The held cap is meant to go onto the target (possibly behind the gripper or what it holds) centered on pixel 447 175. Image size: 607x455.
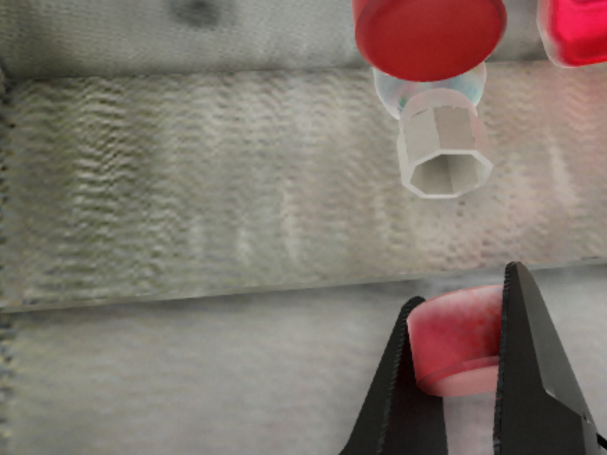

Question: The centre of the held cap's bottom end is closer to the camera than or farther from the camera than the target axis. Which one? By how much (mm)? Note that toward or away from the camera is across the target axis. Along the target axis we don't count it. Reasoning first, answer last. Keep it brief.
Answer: Leading end at (469, 307), target at (447, 175)
Gap along the axis ≈ 24.2 mm
Pushed straight on, it lands at (449, 192)
Its miss has a component of 18.0 px farther from the camera
Scale that way ≈ 2.7 px/mm
Offset = 18.0 / 2.7 = 6.7 mm
Answer: farther, 6.7 mm
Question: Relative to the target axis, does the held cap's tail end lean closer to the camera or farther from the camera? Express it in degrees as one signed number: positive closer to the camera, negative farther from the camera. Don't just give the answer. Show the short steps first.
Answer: Leading end at (469, 307)
10 mm back along its center line: (480, 363)
If it were straight, that would be at (479, 361)
The difference has a component of 2.0 px farther from the camera
At about 1.94 px/mm, that's 2.0 / 1.94 = 1.0 mm
Its tail end leans asin(1.0 / 10) = 6° that way, so its leading end points closer to the camera
Answer: -6
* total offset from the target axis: 6.6 mm
